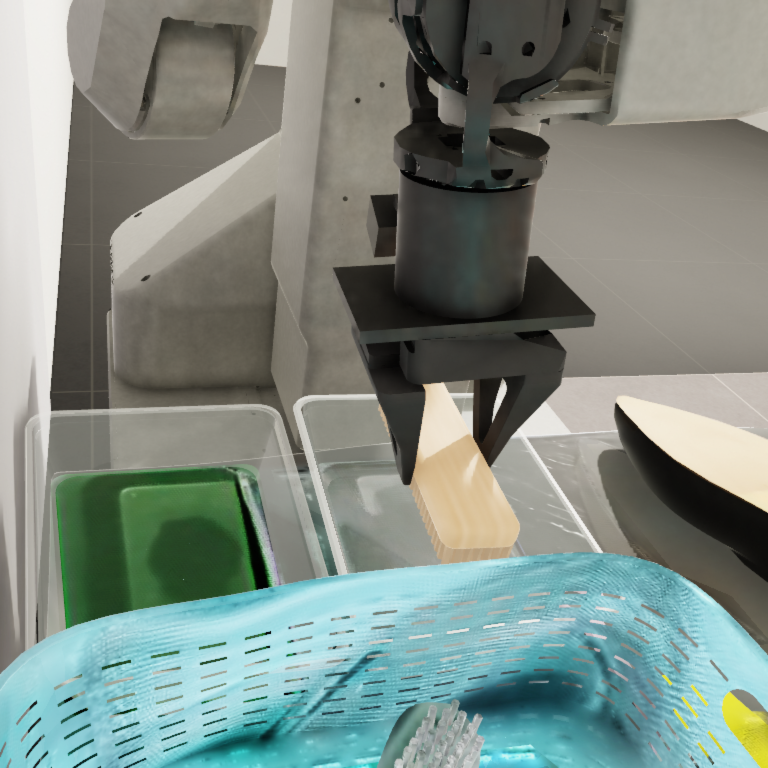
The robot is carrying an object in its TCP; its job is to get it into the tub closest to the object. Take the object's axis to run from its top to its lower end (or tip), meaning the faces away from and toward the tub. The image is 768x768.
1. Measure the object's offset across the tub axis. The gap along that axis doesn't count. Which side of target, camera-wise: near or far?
Far.
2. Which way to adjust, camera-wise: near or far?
Near.
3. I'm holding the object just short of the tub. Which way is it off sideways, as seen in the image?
Left.
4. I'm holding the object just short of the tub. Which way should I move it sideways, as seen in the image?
Right.
